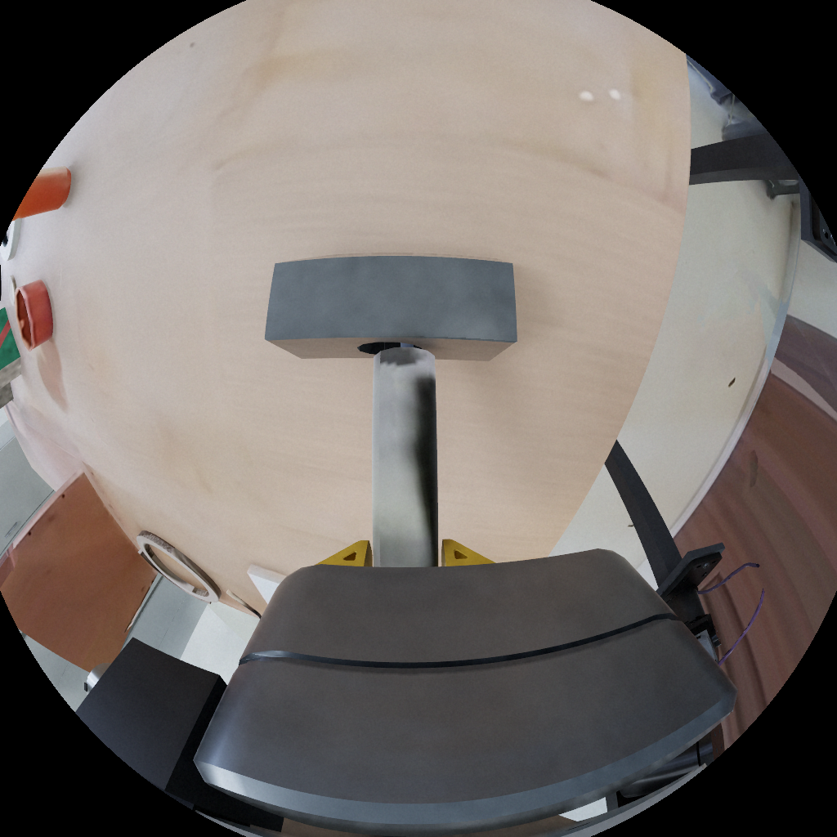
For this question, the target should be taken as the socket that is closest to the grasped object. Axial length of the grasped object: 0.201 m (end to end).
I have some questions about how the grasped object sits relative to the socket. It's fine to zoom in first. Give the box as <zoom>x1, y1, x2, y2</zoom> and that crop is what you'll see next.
<zoom>250, 300, 590, 640</zoom>
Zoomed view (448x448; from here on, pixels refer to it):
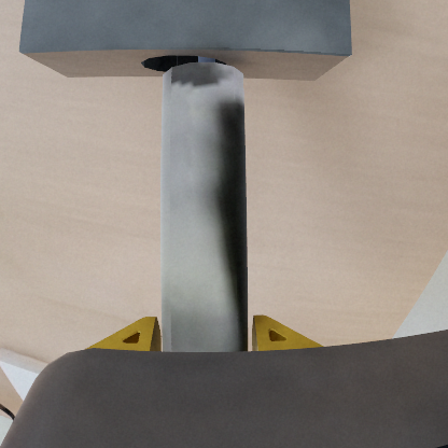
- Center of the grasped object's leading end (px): (203, 77)
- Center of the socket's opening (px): (184, 65)
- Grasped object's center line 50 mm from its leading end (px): (201, 230)
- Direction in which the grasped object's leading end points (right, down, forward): [0.00, -0.98, 0.18]
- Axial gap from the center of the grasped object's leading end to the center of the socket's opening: 0.0041 m
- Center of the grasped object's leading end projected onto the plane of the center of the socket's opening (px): (203, 65)

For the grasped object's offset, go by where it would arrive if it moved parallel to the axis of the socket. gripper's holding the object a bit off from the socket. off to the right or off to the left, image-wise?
to the right

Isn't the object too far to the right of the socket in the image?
Yes

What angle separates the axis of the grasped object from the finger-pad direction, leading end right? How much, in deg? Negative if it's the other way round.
1

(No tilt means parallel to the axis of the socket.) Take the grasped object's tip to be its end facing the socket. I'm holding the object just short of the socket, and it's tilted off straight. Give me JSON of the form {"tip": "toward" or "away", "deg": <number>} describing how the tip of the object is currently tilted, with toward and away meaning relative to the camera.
{"tip": "away", "deg": 11}

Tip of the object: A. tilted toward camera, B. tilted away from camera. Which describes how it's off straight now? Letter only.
B
